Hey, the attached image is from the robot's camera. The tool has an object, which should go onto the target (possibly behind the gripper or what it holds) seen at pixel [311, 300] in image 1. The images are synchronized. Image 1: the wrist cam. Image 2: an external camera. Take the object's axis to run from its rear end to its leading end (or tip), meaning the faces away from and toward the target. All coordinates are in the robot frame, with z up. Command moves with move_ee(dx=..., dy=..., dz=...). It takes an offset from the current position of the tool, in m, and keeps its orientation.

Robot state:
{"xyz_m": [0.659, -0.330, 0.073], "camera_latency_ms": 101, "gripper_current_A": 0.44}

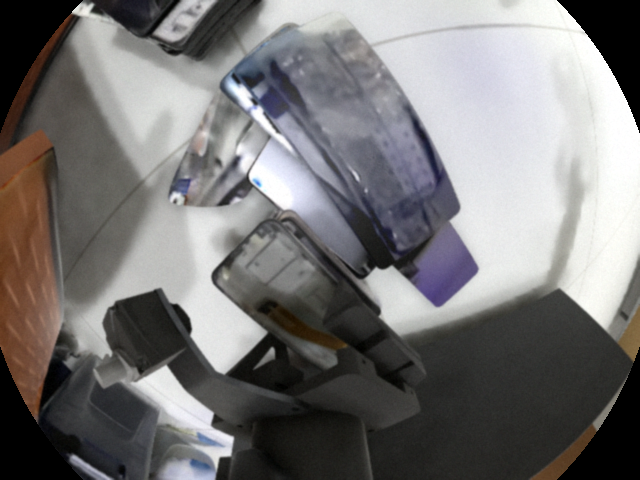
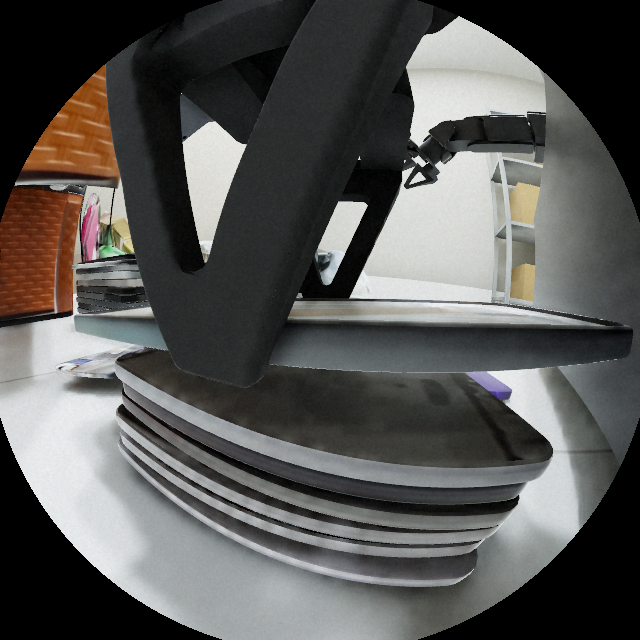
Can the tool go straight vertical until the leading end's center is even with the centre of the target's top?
move_ee(dx=0.000, dy=0.000, dz=-0.016)

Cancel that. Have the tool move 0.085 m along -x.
move_ee(dx=-0.085, dy=0.000, dz=0.000)

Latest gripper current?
0.44 A
